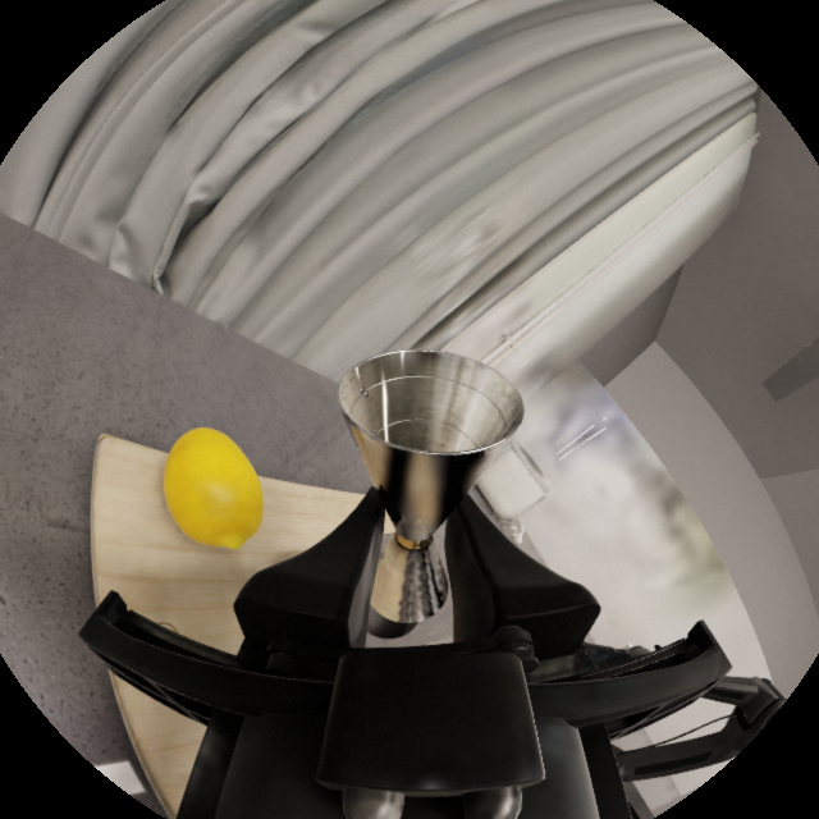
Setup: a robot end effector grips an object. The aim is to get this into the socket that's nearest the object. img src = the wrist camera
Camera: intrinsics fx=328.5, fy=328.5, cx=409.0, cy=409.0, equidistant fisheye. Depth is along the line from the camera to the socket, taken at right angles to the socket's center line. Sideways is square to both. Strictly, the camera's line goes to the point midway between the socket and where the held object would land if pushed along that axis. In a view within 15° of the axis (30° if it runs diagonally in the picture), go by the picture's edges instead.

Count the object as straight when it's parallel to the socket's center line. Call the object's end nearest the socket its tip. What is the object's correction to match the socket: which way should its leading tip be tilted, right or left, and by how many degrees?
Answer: Left, 11 degrees

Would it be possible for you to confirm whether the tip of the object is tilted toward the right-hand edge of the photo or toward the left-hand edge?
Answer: It is tilted toward the right-hand edge.

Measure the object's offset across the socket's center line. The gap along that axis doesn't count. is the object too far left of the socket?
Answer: no

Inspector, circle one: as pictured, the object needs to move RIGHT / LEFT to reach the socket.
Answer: Left

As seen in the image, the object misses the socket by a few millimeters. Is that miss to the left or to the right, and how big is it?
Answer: To the right, 2.2 mm
